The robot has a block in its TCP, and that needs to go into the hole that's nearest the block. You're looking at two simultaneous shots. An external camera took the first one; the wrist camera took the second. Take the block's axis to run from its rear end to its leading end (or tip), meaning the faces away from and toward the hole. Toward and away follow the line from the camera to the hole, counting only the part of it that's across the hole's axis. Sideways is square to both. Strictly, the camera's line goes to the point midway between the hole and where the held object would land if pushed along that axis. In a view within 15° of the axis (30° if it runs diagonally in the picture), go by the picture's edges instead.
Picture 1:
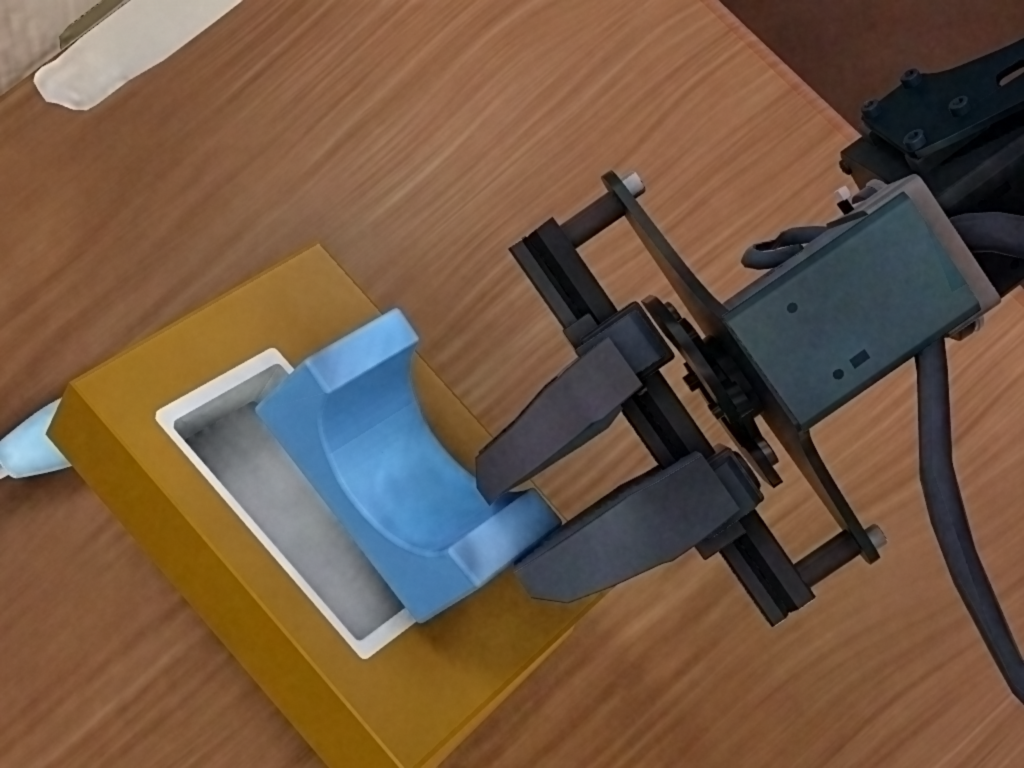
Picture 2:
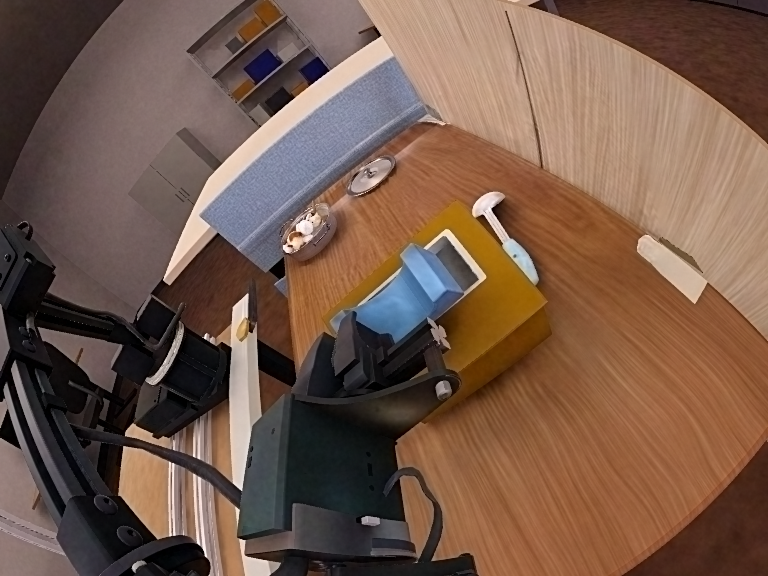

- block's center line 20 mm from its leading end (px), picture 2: x=394, y=308
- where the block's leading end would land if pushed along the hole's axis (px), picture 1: x=360, y=511
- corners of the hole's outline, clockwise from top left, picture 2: x=361, y=305, x=444, y=234, x=481, y=277, x=393, y=349
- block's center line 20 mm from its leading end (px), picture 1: x=417, y=456
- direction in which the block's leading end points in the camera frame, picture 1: [-0.49, 0.41, 0.77]
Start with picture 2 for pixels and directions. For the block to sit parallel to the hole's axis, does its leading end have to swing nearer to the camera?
no
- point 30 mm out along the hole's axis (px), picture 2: x=404, y=285
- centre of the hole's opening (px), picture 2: x=419, y=292
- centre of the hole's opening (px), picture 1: x=316, y=496
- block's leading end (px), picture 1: x=379, y=488
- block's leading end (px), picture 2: x=408, y=309
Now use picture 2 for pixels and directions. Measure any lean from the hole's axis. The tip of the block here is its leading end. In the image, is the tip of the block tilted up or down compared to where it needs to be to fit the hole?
up
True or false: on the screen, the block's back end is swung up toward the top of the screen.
False
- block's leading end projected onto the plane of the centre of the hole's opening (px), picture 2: x=414, y=310
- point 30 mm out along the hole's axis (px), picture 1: x=363, y=436
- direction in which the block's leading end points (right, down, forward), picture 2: [0.44, 0.07, 0.89]
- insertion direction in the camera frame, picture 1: [-0.43, 0.50, 0.75]
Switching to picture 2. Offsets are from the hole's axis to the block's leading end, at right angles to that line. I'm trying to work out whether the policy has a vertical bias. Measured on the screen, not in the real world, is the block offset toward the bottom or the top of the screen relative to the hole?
Bottom
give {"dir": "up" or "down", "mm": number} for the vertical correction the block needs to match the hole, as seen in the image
{"dir": "up", "mm": 11.2}
